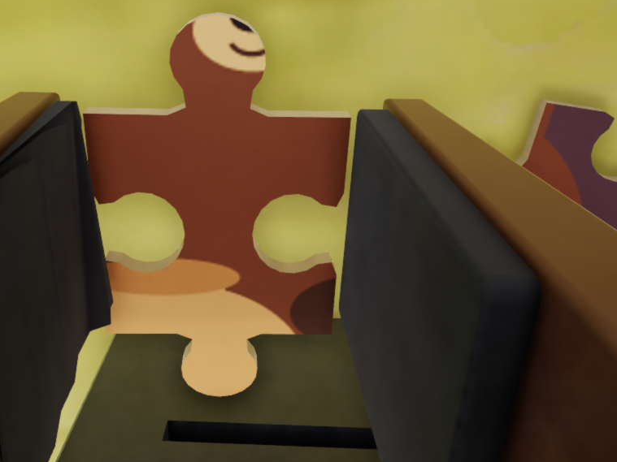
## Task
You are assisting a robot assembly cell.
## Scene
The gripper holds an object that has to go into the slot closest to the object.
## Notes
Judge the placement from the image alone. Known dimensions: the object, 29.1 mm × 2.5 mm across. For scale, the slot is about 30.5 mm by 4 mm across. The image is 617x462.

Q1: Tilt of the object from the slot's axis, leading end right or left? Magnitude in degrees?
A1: 1.0° left

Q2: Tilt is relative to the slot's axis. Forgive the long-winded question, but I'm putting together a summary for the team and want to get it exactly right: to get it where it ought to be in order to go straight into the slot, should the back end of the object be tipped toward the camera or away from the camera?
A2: Away

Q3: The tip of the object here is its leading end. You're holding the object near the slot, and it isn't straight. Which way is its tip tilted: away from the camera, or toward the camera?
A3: away

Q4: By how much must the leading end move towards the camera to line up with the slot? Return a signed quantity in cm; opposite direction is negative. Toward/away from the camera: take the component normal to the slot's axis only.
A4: +0.2

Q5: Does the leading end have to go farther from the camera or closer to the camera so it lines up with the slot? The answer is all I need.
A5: Closer

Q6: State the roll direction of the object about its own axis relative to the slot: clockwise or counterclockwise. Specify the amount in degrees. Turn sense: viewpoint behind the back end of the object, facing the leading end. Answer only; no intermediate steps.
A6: 4.2° counterclockwise

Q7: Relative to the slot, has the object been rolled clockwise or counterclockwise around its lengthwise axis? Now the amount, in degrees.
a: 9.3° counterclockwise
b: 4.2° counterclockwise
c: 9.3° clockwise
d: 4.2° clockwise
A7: b
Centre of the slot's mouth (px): [273, 434]
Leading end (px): [219, 390]
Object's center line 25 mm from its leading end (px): [219, 229]
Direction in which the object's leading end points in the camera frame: [-0.02, 0.91, 0.42]
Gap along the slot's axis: 0.6 cm
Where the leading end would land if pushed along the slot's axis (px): [220, 425]
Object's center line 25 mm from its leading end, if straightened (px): [215, 226]
